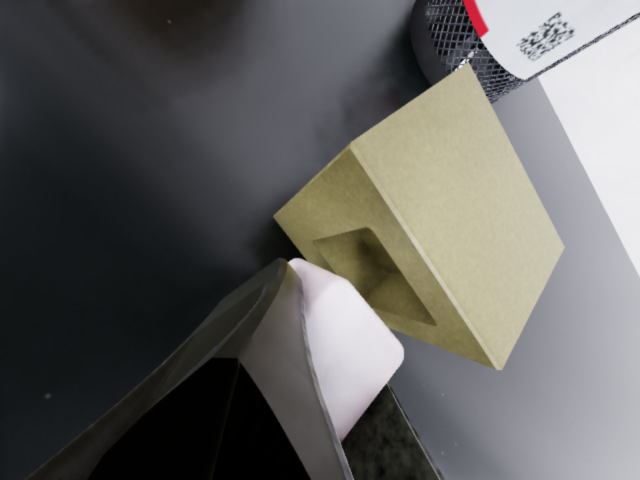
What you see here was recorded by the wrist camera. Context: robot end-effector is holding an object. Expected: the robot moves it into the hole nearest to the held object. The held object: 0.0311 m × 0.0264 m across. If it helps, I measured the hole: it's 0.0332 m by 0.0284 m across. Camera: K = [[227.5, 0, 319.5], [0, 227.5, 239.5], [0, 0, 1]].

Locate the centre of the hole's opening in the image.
(362, 275)
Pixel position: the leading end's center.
(344, 295)
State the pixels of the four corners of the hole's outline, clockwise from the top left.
(311, 240), (369, 226), (439, 327), (358, 303)
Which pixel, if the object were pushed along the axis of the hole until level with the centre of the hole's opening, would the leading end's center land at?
(362, 275)
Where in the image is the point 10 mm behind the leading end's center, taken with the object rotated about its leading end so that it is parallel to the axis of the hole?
(317, 322)
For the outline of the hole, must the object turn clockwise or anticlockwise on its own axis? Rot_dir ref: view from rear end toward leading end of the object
anticlockwise
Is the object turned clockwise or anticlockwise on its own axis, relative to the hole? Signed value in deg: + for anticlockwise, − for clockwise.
-6.2
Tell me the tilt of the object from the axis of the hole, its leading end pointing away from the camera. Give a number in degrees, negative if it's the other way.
-8.1
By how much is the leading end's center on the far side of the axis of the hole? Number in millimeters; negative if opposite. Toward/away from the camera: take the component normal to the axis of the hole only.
0.0
